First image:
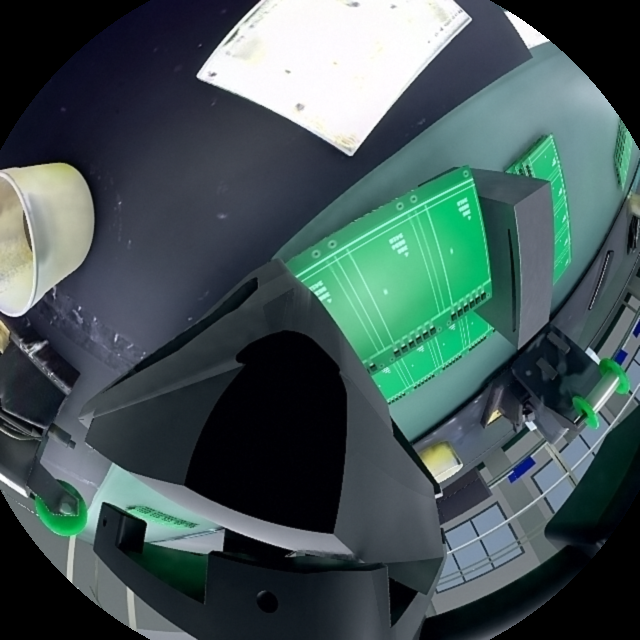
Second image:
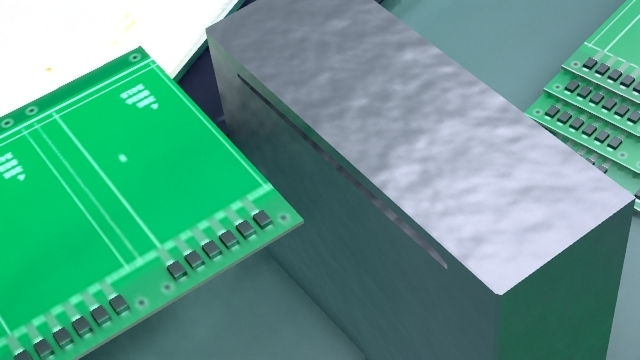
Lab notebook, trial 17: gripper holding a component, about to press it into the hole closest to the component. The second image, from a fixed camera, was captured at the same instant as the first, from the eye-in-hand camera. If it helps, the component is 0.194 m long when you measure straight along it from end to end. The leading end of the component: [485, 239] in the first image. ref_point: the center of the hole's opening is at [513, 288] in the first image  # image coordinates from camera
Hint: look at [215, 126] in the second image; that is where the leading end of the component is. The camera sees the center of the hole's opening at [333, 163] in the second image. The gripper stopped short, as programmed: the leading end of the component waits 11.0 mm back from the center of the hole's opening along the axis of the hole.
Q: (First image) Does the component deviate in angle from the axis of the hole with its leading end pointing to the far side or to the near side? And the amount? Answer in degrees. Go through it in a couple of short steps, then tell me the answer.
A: Leading end at [485, 239]
50 mm back along its center line: [411, 285]
If it were straight, that would be at [412, 288]
The difference has a component of 0.8 px to the near side
At about 0.62 px/mm, that's 0.8 / 0.62 = 1.3 mm
Its back end leans asin(1.3 / 50) = 1° that way, so its leading end points to the far side
=> 1° to the far side
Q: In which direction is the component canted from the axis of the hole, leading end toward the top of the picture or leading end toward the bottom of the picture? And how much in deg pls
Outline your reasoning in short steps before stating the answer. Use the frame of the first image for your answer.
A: Leading end at [485, 239]
50 mm back along its center line: [411, 285]
If it were straight, that would be at [412, 288]
The difference has a component of 2.2 px toward the top of the picture
At about 2.13 px/mm, that's 2.2 / 2.13 = 1.0 mm
Its back end leans asin(1.0 / 50) = 1° that way, so its leading end points toward the bottom of the picture
=> 1° down
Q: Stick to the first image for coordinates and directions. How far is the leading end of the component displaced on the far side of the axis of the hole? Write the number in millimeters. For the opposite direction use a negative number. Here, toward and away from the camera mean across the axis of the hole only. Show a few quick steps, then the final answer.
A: The first image: leading end at [485, 239], hole at [513, 288]
The second image: leading end at [215, 126], hole at [333, 163]
Let g be the gap along the axis, d the offset away from the first image's camera, and s the offset downward in the first image
s ≈ -31.3 mm
In the first image it looks -4.4 mm out along the axis: 0.83 g + 0.55 d + 0.06 s = -4.4
In the second image it looks -24.0 mm across the axis (down is positive): 0.99 d + 0.1 s = -24.0
Solving: g = 10.9 mm, d = -21.1 mm
=> -21.1
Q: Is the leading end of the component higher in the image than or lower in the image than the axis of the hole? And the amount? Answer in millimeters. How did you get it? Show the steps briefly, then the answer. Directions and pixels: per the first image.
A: Leading end at [485, 239], hole at [513, 288]
Gap along the axis ≈ 11.0 mm
Pushed straight in, it lands at [497, 230]
Its miss has a component of 55.4 px toward the top of the picture
Scale that way ≈ 1.77 px/mm
Offset = 55.4 / 1.77 = 31.3 mm
=> 31.3 mm higher
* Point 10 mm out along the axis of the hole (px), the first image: [503, 296]
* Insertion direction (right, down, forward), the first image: [0.84, -0.53, -0.12]
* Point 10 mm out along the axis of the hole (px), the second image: [299, 184]
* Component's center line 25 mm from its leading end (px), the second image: [131, 173]
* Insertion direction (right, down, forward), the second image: [0.80, -0.50, 0.34]
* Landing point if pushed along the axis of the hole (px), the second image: [250, 106]
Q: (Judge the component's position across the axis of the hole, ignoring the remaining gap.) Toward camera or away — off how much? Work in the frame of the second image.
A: 30.0 mm away from the camera.
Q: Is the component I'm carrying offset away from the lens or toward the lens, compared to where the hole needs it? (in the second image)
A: It's offset away from the lens.
